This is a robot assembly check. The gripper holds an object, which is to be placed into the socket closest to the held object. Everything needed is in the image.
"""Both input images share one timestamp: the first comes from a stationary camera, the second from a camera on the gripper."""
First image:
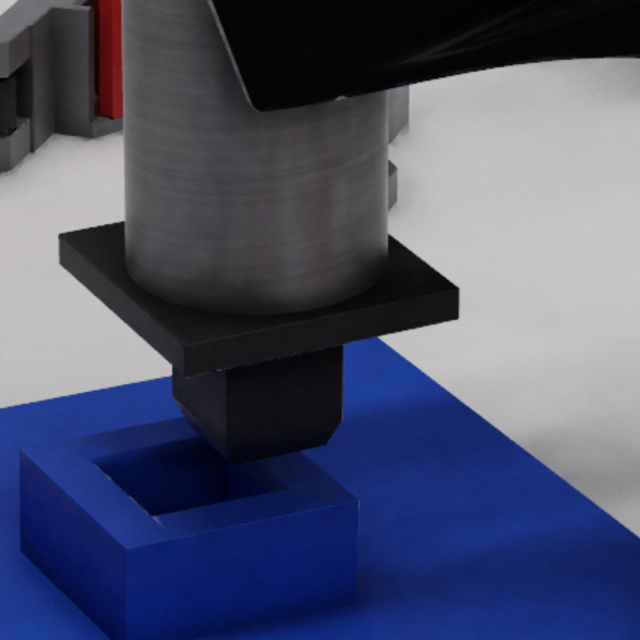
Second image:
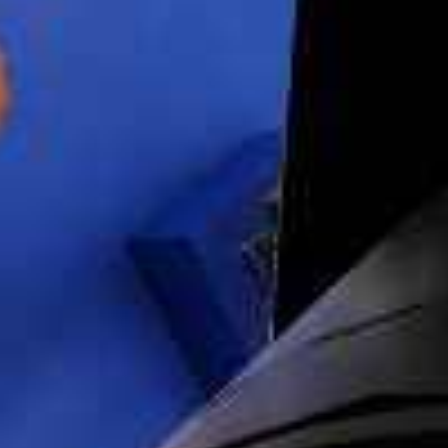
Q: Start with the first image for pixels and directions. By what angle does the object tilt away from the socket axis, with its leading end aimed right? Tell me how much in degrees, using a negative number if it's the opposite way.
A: 1
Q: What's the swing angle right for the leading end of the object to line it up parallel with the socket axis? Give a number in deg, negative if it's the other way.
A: -1
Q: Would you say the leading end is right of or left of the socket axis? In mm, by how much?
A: 10.8 mm right
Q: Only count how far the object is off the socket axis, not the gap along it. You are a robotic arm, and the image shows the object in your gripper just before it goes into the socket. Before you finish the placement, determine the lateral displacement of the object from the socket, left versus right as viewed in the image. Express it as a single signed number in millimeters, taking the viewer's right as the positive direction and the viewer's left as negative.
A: +10.8 mm
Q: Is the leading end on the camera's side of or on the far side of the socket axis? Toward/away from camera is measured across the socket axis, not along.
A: camera's side
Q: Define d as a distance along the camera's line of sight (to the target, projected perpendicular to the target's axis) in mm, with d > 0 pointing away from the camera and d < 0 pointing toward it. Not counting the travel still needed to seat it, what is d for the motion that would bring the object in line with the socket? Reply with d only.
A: 2.4
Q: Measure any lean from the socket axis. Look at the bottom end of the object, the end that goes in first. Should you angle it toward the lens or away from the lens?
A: toward
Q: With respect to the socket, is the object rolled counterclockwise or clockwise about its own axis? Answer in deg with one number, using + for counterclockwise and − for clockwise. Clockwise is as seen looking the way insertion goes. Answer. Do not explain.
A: -1
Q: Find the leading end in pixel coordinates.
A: (257, 435)
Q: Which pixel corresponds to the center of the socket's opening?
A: (187, 473)
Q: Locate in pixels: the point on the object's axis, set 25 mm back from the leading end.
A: (256, 289)
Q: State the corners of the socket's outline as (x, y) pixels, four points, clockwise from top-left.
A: (91, 459), (219, 433), (284, 487), (154, 515)
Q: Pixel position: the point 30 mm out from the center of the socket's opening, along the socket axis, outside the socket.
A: (188, 297)
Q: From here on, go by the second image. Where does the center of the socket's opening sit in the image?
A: (303, 270)
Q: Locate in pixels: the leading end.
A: (291, 263)
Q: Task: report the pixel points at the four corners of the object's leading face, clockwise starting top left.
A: (240, 247), (298, 194), (337, 277), (284, 333)
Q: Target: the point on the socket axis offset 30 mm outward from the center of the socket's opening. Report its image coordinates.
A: (434, 264)
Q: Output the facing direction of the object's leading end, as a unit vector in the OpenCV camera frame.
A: [-0.79, 0.04, 0.61]
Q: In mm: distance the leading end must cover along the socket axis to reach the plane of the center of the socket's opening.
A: 7.6 mm
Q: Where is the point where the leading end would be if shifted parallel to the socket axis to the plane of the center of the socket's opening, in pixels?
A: (260, 264)
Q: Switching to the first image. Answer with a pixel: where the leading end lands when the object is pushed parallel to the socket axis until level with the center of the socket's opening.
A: (256, 480)
